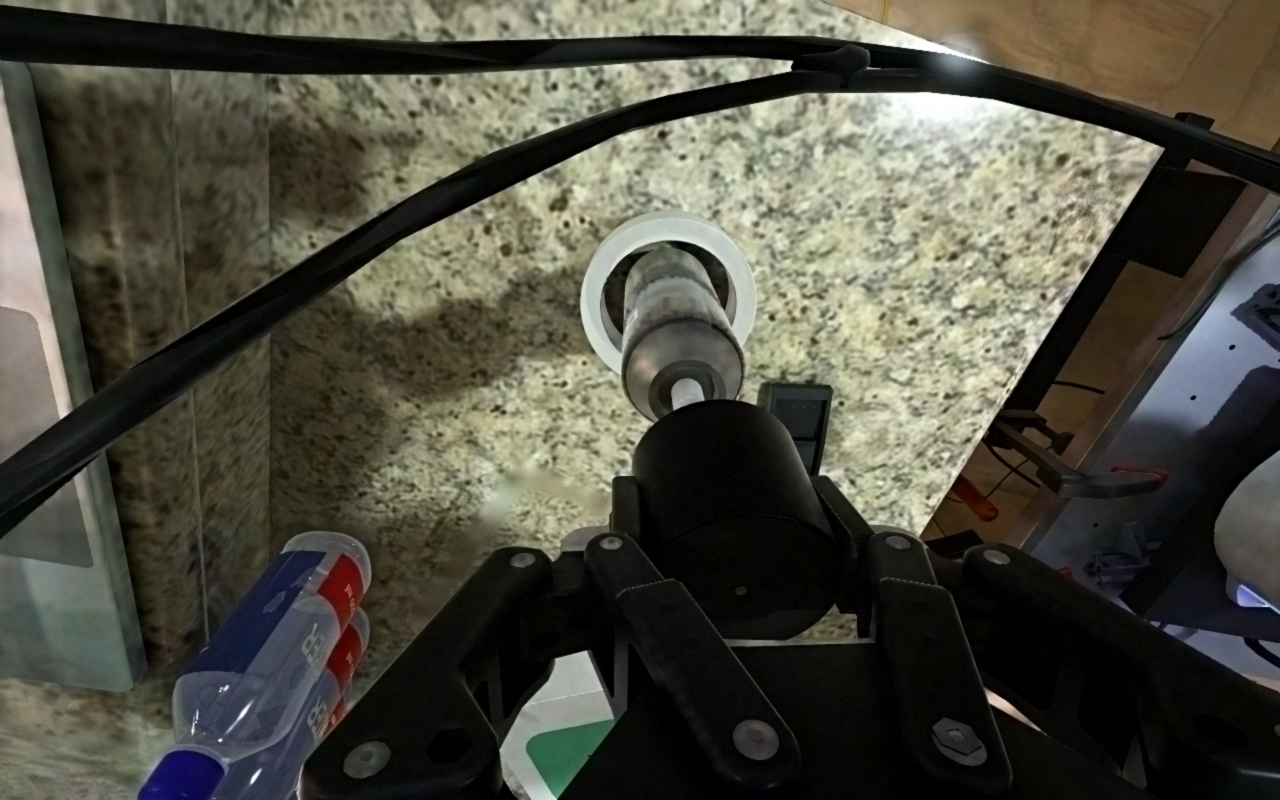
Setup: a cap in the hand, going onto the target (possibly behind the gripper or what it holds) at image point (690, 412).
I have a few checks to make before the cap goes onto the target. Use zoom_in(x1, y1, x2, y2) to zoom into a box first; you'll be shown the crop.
zoom_in(610, 270, 880, 540)
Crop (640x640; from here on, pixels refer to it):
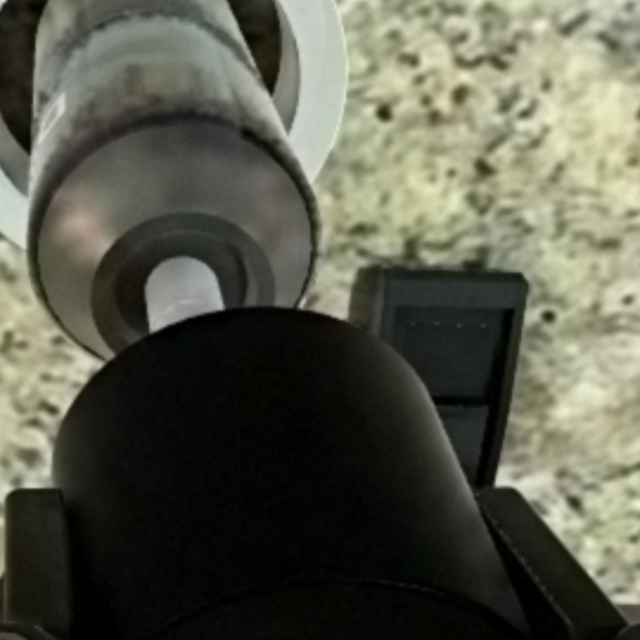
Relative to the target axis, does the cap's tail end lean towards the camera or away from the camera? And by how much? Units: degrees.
6 degrees away
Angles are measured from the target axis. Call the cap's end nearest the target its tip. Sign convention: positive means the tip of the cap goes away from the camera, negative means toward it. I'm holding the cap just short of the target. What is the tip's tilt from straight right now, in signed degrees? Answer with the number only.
-6
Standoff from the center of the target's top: 32 mm
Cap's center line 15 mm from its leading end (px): [262, 546]
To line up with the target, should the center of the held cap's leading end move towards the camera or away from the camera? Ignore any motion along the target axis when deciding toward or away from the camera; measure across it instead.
Towards
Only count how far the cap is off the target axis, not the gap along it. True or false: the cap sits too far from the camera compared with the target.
True
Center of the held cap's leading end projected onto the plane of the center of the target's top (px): [218, 351]
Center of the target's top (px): [190, 338]
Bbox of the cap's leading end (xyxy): [50, 304, 438, 609]
